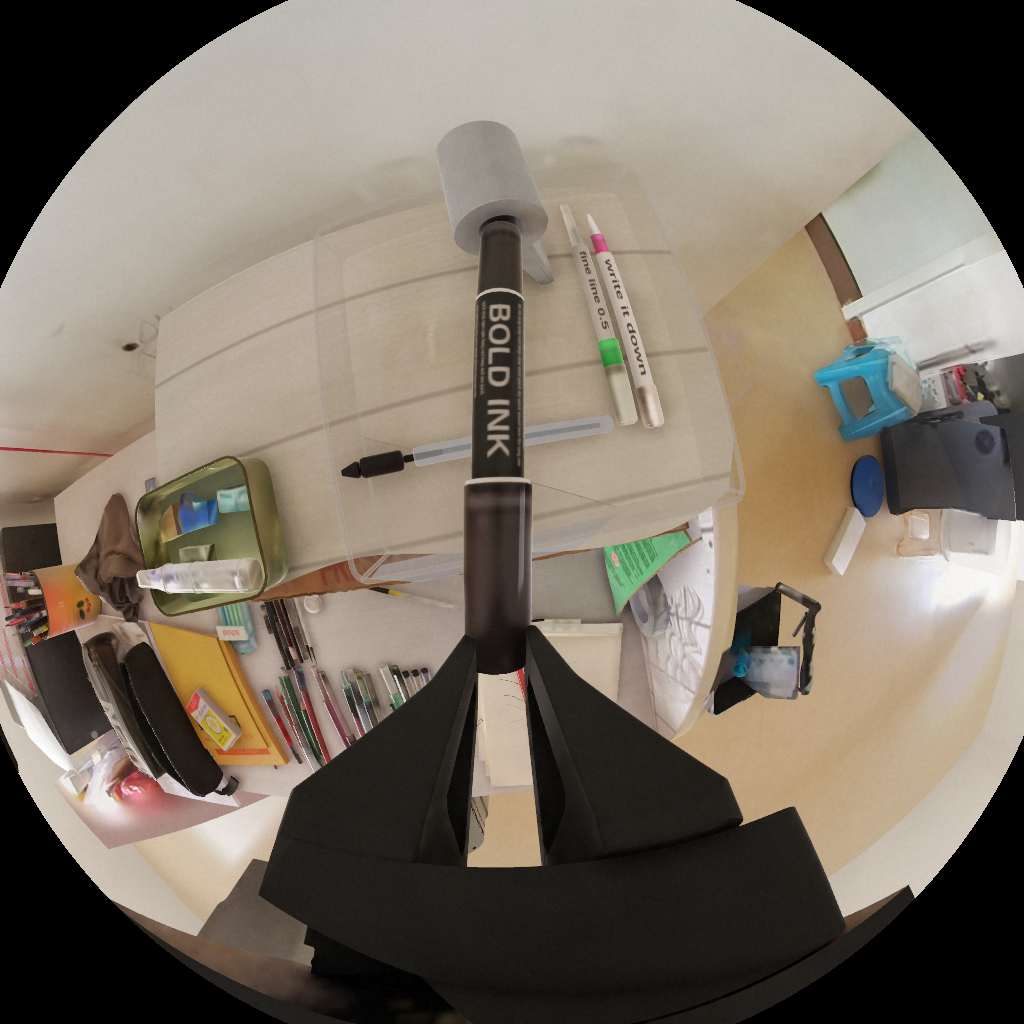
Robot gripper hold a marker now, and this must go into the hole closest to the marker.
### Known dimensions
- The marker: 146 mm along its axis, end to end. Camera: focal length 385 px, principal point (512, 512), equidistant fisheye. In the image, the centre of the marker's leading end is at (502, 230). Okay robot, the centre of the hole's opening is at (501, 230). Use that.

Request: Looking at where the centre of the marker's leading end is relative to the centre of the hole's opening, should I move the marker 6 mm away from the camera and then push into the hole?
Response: Not yet. Swing the marker's rear end 11.5° right and 5.3° away from the camera, pivoting on its leading end. Then make that move, and guide it straight in.
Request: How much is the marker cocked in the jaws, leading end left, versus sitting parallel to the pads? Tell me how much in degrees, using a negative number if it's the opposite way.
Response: 0.3
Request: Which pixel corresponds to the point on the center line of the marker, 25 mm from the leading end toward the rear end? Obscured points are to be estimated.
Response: (501, 283)
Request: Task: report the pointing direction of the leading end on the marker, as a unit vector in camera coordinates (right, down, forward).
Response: [0.00, -1.00, 0.02]
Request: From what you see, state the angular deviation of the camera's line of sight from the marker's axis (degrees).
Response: 47.1
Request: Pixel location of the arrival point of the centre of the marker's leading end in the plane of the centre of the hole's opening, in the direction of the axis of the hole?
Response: (499, 221)
